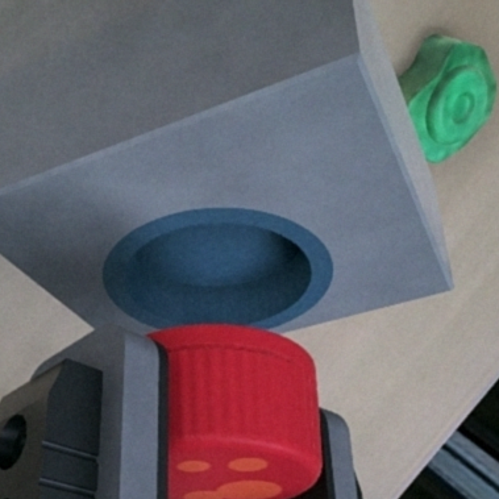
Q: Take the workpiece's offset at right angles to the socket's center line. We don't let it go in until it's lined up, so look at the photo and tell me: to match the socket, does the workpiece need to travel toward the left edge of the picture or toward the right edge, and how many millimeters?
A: Toward the right edge, 1.7 mm

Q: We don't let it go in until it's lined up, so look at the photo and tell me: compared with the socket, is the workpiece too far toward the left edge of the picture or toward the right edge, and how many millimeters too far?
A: Toward the left edge, 1.7 mm

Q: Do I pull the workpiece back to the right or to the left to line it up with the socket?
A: right

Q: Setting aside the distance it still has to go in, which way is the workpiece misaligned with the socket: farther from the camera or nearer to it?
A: Nearer
